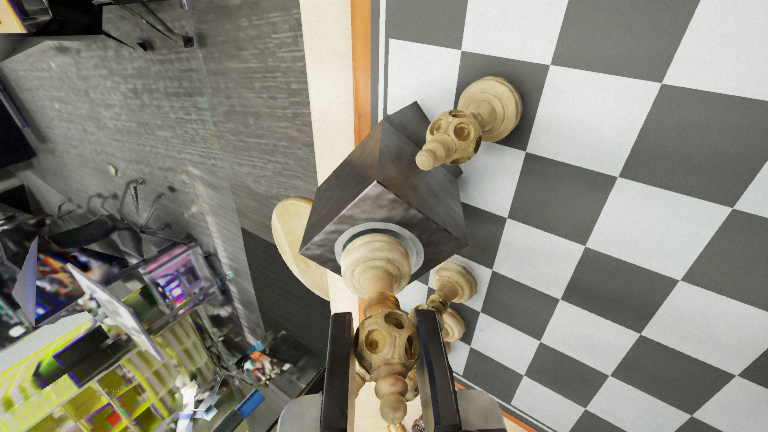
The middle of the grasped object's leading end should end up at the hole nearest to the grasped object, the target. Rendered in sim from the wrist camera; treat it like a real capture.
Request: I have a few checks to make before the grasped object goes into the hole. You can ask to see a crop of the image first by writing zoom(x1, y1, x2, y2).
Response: zoom(230, 102, 560, 432)
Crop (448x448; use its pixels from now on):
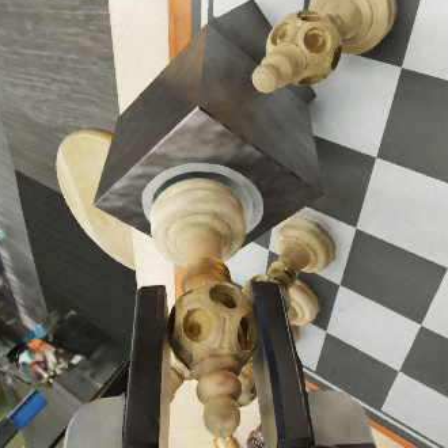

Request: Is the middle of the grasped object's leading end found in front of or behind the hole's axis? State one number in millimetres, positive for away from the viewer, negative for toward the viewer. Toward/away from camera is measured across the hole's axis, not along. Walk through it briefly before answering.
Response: Leading end at (196, 213), hole at (202, 207)
Gap along the axis ≈ 6.2 mm
Pushed straight in, it lands at (198, 199)
Its miss has a component of 8.3 px toward the viewer
Scale that way ≈ 2.08 px/mm
Offset = 8.3 / 2.08 = 4.0 mm
=> -4.0

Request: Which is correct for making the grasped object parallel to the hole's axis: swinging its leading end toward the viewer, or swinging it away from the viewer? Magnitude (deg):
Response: 10° toward

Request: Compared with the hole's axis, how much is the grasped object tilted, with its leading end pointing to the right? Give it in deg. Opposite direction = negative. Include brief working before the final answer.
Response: Leading end at (196, 213)
50 mm back along its center line: (211, 351)
If it were straight, that would be at (184, 371)
The difference has a component of 24.8 px to the right
At about 4.26 px/mm, that's 24.8 / 4.26 = 5.8 mm
Its tail end leans asin(5.8 / 50) = 7° that way, so its leading end points to the left
=> -7

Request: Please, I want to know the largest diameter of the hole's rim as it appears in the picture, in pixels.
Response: 101

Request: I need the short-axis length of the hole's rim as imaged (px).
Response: 67

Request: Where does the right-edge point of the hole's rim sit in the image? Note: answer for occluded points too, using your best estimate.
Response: (252, 211)

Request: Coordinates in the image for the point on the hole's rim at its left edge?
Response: (151, 203)

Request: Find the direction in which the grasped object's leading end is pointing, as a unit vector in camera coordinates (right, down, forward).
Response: [-0.09, -0.53, 0.84]
